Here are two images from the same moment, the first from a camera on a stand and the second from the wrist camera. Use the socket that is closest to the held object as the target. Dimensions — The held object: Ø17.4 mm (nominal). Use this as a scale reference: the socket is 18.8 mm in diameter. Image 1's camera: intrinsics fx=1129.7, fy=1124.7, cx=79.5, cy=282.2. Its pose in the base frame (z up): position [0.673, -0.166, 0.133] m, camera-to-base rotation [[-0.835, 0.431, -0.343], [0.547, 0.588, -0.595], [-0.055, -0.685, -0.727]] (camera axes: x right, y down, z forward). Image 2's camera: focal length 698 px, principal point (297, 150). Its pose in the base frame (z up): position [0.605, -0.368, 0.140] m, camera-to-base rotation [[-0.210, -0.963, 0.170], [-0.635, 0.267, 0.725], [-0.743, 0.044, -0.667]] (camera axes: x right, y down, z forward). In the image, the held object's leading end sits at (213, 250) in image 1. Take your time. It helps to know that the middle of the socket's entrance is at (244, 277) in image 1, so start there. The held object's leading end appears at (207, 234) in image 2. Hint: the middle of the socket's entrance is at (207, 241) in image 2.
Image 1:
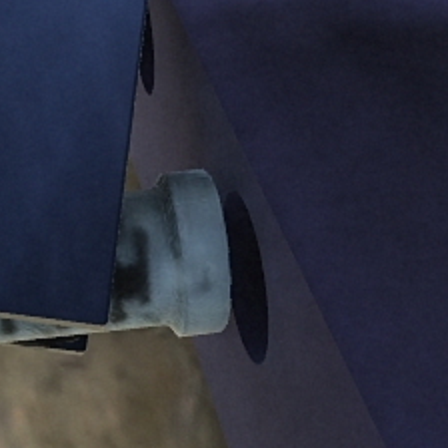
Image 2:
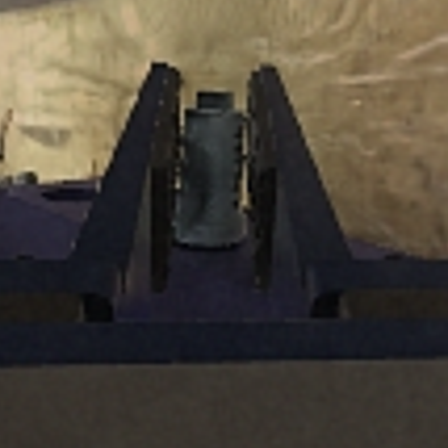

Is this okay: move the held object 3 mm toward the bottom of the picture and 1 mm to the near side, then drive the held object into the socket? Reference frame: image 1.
Yes. It's already straight, so go ahead.
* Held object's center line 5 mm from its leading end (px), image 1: (167, 255)
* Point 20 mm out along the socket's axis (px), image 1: (57, 305)
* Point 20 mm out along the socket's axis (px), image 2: (211, 158)
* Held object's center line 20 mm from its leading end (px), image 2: (212, 150)
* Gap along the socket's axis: 3 mm
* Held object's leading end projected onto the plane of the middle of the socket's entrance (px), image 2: (207, 245)
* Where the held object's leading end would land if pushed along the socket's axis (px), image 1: (238, 246)
